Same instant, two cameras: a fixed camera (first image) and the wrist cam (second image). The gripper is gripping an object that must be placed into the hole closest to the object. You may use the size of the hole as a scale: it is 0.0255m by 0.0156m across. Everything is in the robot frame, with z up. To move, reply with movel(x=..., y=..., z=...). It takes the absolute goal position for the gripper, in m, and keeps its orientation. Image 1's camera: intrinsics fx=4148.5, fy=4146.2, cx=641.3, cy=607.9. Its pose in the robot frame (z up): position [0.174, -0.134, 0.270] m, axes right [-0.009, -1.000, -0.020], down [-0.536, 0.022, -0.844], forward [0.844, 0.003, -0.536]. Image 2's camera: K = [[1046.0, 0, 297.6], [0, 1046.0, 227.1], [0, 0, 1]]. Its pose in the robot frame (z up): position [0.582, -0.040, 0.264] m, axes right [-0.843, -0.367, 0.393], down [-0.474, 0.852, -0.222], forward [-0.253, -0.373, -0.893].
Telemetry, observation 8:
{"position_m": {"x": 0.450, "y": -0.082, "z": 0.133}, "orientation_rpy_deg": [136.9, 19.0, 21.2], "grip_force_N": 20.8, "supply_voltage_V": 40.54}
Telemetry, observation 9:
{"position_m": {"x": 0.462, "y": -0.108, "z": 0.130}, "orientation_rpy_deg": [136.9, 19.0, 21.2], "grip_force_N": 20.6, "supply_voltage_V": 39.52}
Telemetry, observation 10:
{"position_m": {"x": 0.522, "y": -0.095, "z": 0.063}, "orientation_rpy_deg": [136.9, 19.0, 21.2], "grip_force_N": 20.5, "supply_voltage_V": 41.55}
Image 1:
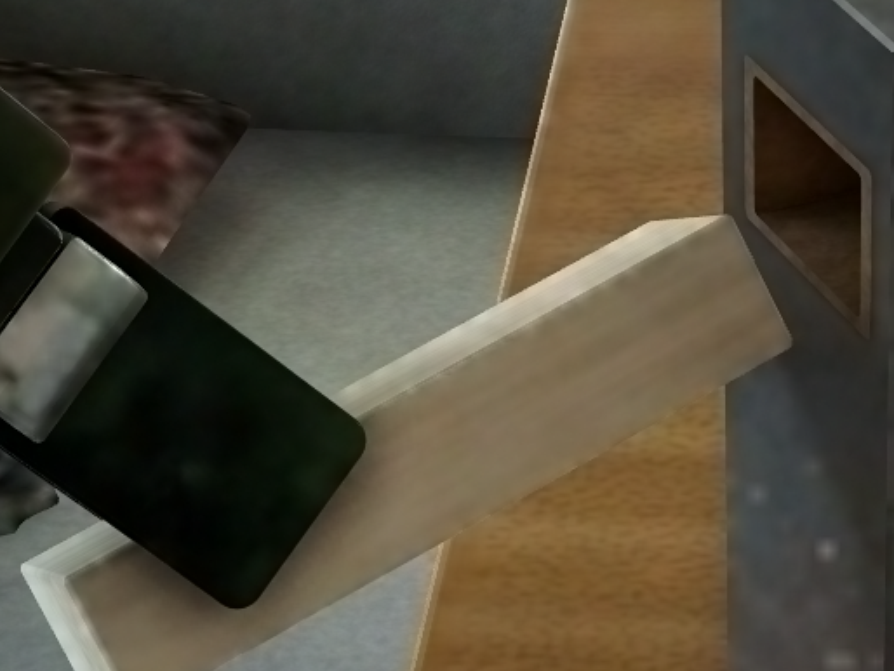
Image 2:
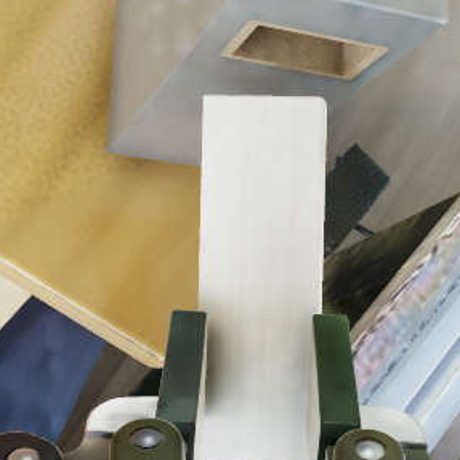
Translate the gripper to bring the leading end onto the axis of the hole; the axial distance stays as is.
movel(x=0.518, y=-0.096, z=0.073)
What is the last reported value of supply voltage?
41.55 V
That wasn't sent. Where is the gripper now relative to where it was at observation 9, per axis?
{"x": 0.060, "y": 0.013, "z": -0.067}
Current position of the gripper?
{"x": 0.522, "y": -0.095, "z": 0.063}
